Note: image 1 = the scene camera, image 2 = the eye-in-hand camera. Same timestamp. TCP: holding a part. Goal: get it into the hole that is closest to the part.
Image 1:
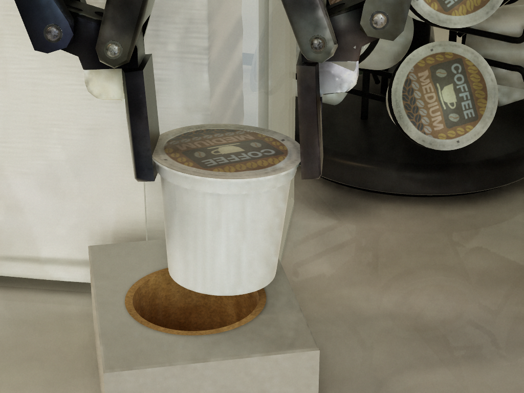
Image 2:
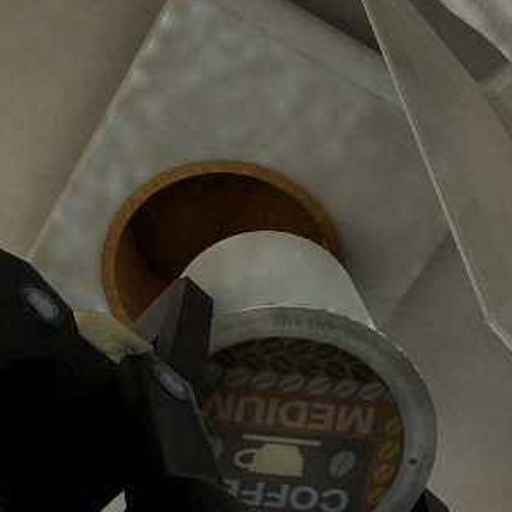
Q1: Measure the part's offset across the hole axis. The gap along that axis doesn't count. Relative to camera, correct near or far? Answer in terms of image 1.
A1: Near
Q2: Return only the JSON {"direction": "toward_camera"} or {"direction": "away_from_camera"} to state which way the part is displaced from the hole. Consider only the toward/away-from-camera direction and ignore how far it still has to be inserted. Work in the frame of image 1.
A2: {"direction": "away_from_camera"}
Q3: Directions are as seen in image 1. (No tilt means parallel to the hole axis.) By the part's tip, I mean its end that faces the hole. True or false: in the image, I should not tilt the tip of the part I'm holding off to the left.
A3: True
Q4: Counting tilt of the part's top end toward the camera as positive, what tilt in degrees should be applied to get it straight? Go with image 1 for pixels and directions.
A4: 2.0°
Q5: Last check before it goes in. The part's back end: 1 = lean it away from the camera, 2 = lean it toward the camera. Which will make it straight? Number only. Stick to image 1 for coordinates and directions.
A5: 2
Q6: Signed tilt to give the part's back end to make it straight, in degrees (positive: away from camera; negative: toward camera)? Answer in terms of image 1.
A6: -2.0°
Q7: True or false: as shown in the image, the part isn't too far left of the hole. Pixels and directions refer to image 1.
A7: True
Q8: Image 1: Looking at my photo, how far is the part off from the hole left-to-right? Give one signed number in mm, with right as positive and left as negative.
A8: +9.2 mm
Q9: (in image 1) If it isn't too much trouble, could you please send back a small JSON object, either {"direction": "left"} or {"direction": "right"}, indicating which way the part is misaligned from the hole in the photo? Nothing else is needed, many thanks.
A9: {"direction": "right"}
